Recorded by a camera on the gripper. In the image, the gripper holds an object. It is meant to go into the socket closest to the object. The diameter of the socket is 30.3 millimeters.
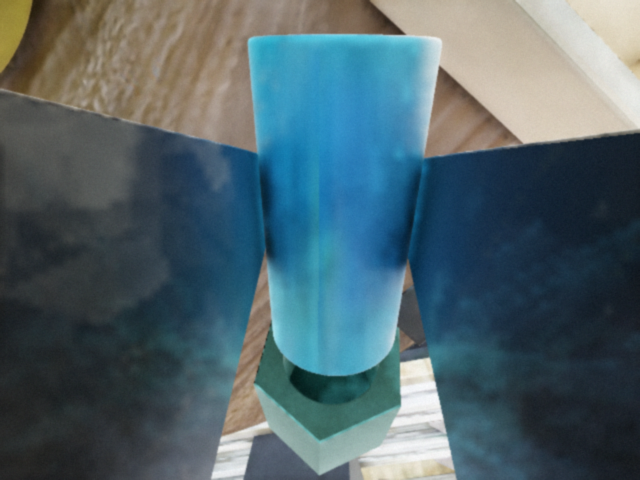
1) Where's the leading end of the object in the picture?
(333, 326)

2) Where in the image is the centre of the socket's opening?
(330, 353)

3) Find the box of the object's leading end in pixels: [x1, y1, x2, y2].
[273, 289, 394, 377]

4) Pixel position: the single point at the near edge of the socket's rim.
(327, 404)

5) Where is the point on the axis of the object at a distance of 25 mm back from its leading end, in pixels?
(336, 236)

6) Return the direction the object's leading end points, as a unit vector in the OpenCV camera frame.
[-0.01, 0.87, 0.49]

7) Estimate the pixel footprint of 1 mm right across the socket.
3.2

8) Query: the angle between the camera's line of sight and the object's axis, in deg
46

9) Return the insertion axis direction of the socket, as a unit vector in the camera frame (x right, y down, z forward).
[0.00, 0.70, 0.71]

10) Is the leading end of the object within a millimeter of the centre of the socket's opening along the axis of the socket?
No

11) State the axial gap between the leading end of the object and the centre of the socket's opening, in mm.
28

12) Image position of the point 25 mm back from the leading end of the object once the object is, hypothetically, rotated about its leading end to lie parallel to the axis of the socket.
(337, 258)

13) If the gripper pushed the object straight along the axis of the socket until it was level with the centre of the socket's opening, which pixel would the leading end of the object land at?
(330, 373)

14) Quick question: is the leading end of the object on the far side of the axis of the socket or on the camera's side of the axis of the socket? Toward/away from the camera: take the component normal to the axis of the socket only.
Camera's side

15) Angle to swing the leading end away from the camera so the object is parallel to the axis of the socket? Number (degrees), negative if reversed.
16

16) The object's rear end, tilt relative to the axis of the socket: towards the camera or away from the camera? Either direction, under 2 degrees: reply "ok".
Away

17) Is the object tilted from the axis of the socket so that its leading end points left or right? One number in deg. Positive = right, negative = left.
1
